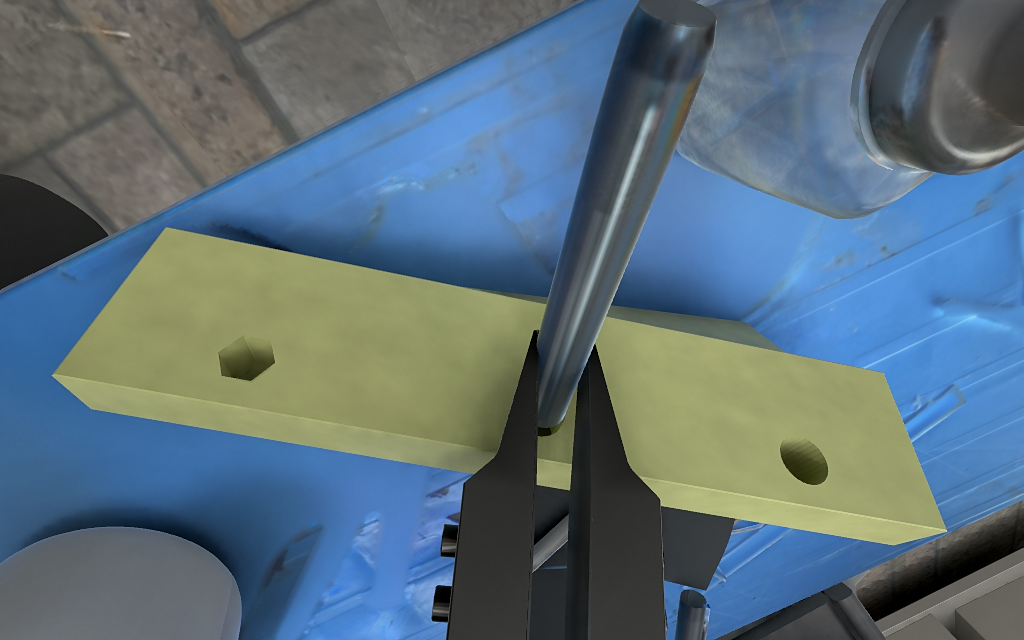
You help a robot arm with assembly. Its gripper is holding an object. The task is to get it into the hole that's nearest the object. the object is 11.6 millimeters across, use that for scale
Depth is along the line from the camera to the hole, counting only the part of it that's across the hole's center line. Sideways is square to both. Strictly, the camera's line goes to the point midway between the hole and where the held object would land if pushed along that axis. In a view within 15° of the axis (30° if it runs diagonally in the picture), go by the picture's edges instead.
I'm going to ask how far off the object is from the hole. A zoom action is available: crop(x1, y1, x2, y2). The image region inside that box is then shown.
crop(490, 270, 700, 480)
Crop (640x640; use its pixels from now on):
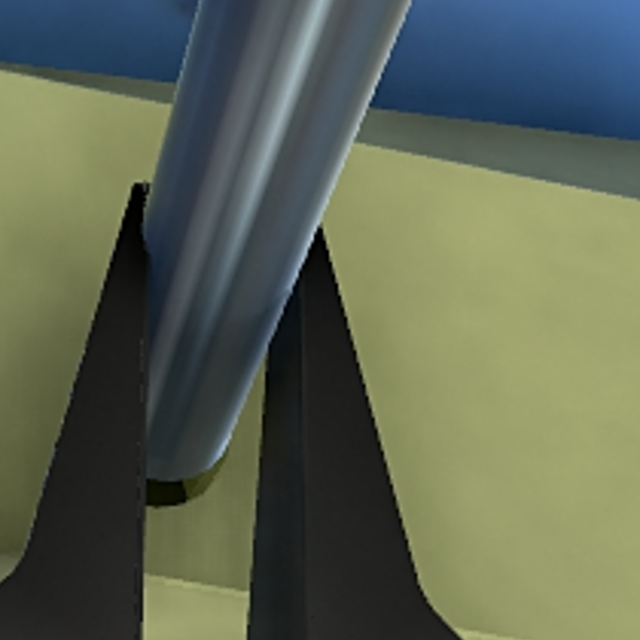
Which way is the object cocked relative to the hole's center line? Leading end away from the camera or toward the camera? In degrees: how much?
Toward, 1 degree
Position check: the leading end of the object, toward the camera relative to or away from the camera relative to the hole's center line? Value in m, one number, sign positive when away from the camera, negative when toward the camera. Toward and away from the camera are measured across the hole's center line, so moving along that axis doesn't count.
0.000
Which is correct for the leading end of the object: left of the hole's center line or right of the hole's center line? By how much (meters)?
0.000 m
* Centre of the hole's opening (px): (150, 430)
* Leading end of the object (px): (162, 416)
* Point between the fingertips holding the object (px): (217, 171)
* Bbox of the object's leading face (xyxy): [92, 355, 231, 481]
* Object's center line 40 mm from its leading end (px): (266, 108)
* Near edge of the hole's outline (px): (114, 496)
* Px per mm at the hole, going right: 11.8
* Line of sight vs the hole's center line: 28 degrees
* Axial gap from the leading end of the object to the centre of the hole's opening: 0.004 m
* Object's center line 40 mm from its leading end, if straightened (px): (314, 136)
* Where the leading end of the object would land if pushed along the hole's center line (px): (151, 436)
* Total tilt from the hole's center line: 5 degrees
